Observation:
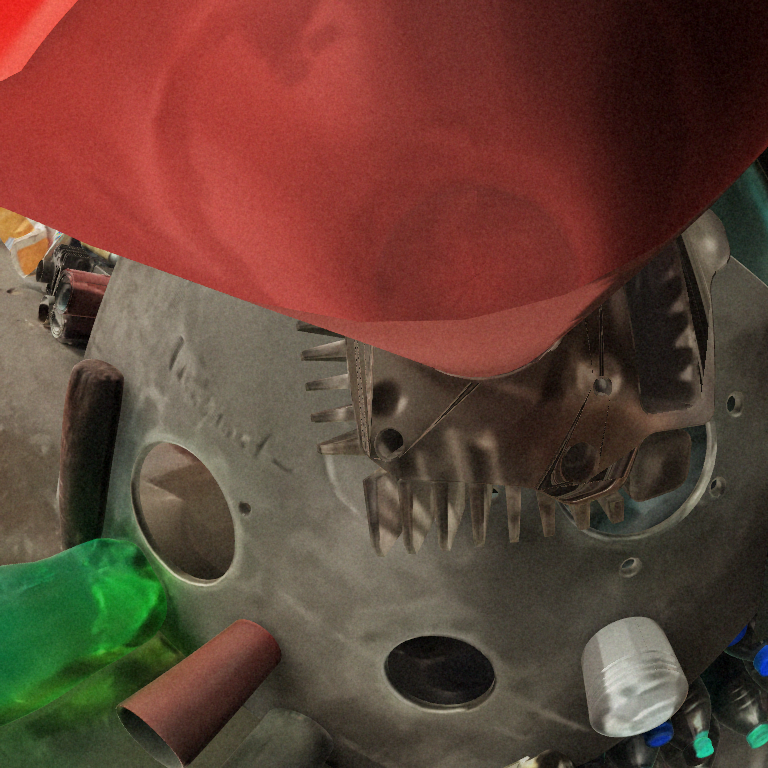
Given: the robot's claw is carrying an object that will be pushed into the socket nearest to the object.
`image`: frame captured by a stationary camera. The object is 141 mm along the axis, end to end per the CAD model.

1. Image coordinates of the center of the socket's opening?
(476, 278)

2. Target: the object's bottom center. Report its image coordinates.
(474, 276)

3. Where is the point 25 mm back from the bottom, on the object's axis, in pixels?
(466, 234)

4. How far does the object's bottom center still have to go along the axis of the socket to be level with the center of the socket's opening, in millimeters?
Unclear from nearly end-on: probably 0 to 6 mm. A side view would settle it.

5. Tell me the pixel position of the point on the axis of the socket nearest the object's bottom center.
(475, 275)

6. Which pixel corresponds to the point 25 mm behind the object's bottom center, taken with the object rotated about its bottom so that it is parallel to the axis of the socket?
(462, 244)

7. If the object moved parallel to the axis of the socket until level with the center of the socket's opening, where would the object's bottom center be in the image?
(475, 278)

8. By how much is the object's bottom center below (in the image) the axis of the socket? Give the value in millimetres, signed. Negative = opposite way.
+0.1

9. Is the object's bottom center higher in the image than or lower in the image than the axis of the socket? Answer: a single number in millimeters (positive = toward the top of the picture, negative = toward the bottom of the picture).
-0.1

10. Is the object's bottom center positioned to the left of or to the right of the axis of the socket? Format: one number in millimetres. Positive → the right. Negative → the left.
-0.2

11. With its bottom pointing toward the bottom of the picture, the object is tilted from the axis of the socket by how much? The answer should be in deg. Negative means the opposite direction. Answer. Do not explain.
+4

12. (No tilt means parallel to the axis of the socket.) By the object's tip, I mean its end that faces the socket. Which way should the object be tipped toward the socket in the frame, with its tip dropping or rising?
rising

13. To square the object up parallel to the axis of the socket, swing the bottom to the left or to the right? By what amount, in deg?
right, 1 degree
